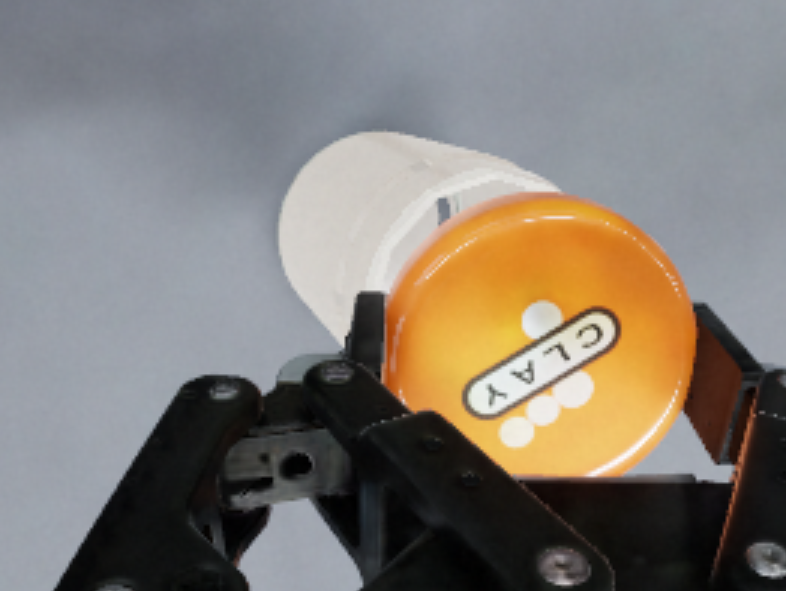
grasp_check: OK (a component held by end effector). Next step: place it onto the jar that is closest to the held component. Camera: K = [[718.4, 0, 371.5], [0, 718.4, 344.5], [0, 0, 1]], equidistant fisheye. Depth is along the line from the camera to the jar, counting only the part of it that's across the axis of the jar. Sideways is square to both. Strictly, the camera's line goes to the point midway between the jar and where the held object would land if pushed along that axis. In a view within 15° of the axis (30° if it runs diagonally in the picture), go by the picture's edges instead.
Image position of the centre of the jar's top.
(490, 301)
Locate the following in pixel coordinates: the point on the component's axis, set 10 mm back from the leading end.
(542, 361)
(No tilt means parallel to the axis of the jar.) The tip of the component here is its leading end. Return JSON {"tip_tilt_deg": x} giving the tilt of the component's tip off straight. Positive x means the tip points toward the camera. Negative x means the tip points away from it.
{"tip_tilt_deg": -19}
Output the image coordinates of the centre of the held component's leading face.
(534, 345)
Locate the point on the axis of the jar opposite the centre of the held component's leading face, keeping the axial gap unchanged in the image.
(529, 326)
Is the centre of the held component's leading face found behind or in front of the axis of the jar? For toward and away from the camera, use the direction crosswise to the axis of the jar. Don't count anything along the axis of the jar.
Behind
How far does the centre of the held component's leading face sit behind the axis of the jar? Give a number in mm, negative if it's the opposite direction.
4.4
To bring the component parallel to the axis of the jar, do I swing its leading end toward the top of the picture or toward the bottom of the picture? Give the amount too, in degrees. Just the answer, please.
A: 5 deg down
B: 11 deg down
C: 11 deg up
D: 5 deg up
B
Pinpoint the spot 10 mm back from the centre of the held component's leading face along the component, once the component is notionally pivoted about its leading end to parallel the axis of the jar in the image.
(558, 361)
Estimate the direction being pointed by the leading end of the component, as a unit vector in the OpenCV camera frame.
[0.04, -0.36, 0.93]
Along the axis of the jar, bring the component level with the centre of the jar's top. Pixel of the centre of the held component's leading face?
(495, 318)
